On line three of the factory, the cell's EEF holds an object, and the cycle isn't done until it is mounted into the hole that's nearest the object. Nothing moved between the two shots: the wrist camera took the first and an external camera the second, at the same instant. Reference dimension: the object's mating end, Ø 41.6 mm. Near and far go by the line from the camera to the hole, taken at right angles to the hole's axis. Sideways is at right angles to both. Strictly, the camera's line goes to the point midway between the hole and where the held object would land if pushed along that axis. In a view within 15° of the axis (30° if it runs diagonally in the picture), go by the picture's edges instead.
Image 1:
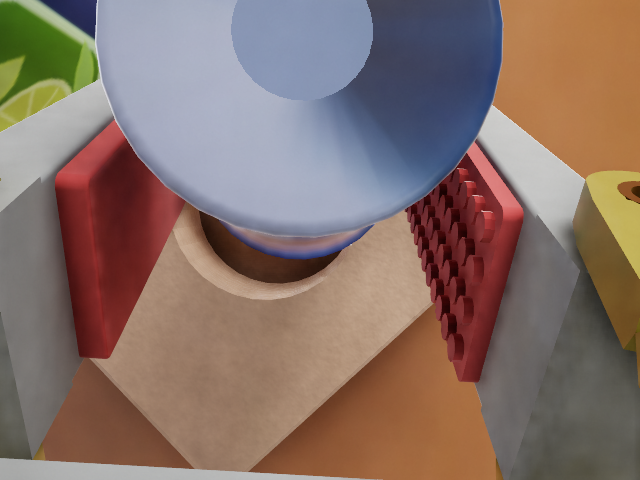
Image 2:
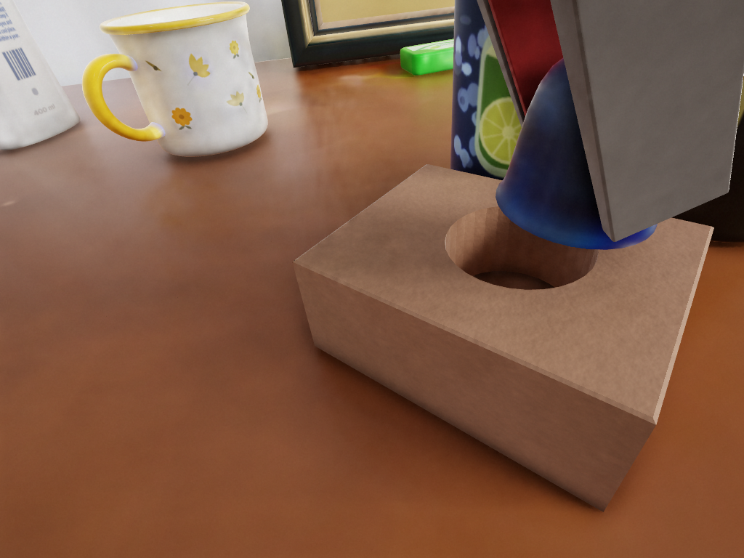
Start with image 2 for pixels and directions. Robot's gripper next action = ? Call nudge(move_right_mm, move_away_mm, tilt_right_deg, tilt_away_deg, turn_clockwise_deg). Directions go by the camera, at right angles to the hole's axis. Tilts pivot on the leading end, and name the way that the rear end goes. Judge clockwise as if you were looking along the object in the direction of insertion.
nudge(-12.8, 3.0, -5, 1, 0)
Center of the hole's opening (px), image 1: [264, 204]
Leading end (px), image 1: [298, 159]
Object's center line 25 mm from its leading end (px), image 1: [299, 136]
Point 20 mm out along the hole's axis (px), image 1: [252, 203]
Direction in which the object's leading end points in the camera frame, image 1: [-0.04, 0.01, 1.00]
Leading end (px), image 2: [572, 202]
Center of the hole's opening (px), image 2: [518, 242]
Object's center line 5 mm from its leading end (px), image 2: [578, 186]
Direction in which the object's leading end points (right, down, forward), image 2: [0.01, 0.74, 0.68]
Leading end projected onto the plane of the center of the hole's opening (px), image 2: [560, 253]
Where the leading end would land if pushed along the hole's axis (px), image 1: [303, 165]
